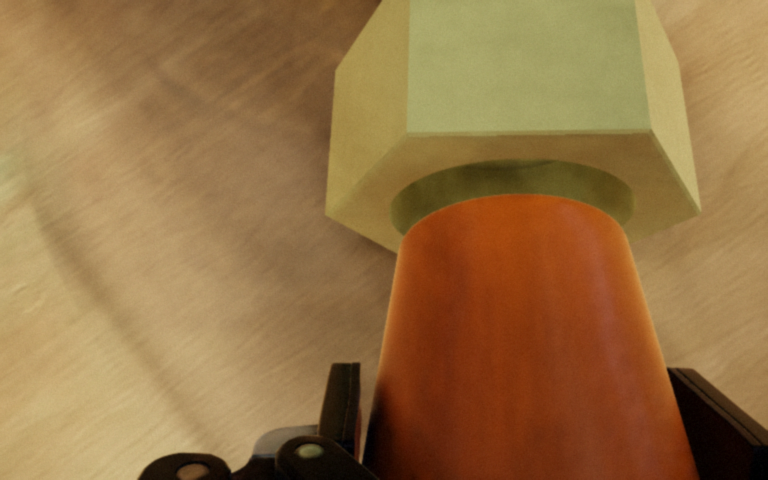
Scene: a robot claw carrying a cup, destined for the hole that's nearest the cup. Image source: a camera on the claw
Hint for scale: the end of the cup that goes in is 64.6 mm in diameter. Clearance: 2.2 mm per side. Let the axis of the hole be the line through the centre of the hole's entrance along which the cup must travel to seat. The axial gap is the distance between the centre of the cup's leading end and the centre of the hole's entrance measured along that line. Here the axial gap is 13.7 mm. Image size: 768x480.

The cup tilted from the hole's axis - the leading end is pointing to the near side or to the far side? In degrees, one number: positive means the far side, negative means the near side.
4

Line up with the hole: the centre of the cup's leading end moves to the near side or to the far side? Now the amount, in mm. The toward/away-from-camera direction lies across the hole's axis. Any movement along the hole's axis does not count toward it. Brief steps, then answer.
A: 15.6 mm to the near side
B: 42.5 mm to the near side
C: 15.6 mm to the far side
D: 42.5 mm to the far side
Leading end at (509, 240), hole at (508, 216)
Gap along the axis ≈ 13.7 mm
Pushed straight in, it lands at (507, 192)
Its miss has a component of 23.3 px to the near side
Scale that way ≈ 1.49 px/mm
Offset = 23.3 / 1.49 = 15.6 mm
=> C

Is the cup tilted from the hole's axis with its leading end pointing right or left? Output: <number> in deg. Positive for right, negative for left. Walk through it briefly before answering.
Leading end at (509, 240)
50 mm back along its center line: (519, 441)
If it were straight, that would be at (516, 442)
The difference has a component of 3.2 px right
At about 4.47 px/mm, that's 3.2 / 4.47 = 0.7 mm
Its rear end leans asin(0.7 / 50) = 1° that way, so its leading end points left
=> -1
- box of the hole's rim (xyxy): [388, 158, 636, 257]
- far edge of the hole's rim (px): (509, 256)
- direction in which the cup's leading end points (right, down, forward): [0.03, -0.90, 0.43]
